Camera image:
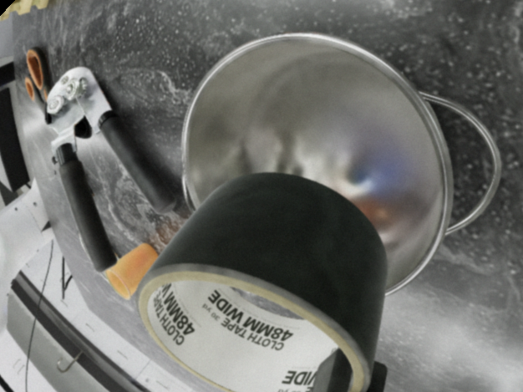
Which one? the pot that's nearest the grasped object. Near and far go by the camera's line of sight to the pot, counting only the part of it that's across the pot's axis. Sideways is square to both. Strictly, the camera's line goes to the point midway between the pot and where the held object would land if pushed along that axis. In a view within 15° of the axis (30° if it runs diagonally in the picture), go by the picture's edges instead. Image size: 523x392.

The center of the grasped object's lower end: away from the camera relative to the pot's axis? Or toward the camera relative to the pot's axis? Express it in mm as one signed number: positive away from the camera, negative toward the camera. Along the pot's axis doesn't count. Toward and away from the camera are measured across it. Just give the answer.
+23
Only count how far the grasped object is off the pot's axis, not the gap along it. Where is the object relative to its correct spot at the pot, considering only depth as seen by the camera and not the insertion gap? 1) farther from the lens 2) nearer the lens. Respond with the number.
1
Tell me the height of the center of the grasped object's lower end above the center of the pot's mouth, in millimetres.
10 mm
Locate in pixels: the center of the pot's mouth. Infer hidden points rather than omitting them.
(290, 189)
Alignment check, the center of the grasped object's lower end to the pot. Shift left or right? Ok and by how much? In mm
Left, 21 mm
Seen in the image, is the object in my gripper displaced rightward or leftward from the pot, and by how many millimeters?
Rightward, 21 mm
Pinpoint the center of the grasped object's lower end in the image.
(285, 263)
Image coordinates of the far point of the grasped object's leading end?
(242, 303)
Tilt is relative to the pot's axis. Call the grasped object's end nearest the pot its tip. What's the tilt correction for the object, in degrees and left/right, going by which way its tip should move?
11.3° right
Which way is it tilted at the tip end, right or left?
left
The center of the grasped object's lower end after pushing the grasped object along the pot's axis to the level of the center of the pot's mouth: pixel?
(295, 251)
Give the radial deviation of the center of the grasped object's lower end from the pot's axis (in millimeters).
31 mm
